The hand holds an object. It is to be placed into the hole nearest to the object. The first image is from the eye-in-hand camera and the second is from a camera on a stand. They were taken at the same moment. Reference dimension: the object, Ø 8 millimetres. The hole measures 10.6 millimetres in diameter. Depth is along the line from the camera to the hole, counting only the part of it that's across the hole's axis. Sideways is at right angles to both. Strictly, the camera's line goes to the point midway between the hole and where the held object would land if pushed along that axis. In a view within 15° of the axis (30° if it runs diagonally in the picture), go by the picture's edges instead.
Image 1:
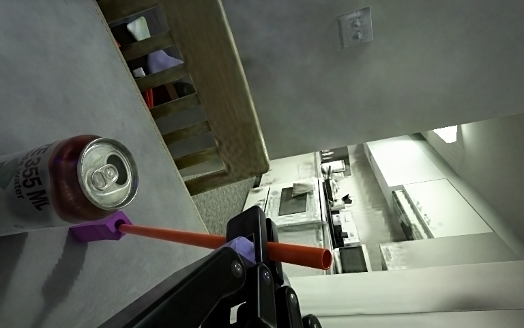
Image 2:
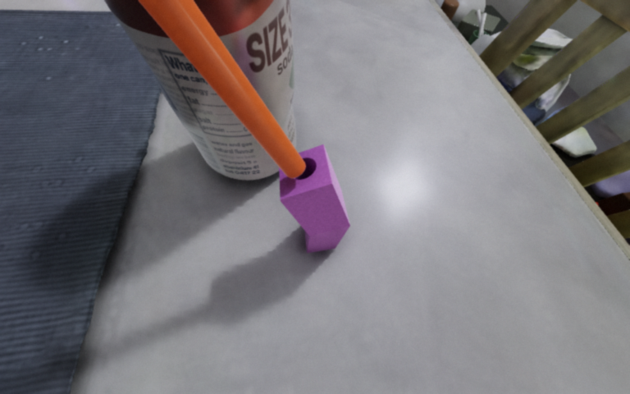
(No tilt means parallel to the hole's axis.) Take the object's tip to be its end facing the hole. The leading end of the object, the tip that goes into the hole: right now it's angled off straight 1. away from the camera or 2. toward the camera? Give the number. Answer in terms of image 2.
2
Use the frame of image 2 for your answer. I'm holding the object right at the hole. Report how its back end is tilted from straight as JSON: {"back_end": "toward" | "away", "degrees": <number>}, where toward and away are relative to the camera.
{"back_end": "away", "degrees": 3}
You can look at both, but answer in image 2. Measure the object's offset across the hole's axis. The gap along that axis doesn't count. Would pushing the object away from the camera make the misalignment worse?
No
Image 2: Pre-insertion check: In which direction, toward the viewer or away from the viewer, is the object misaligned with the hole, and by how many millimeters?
Toward the viewer, 2.9 mm
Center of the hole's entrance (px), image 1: (120, 224)
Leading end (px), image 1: (122, 228)
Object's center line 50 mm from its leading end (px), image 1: (143, 231)
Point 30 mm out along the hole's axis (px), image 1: (134, 224)
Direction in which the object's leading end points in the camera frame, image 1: [-0.71, 0.11, 0.69]
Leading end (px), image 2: (295, 169)
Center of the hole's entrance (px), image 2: (302, 168)
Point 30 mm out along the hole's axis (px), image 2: (262, 96)
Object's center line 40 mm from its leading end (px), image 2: (207, 53)
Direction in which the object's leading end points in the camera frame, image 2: [0.41, 0.53, 0.75]
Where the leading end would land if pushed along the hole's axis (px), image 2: (300, 176)
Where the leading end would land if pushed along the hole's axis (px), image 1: (121, 228)
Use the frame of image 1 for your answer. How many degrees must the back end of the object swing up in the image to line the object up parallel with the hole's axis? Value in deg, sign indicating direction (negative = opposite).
3
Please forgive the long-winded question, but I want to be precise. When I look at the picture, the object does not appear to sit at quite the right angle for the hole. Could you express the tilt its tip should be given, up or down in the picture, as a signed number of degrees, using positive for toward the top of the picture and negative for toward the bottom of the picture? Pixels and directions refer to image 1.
-3°
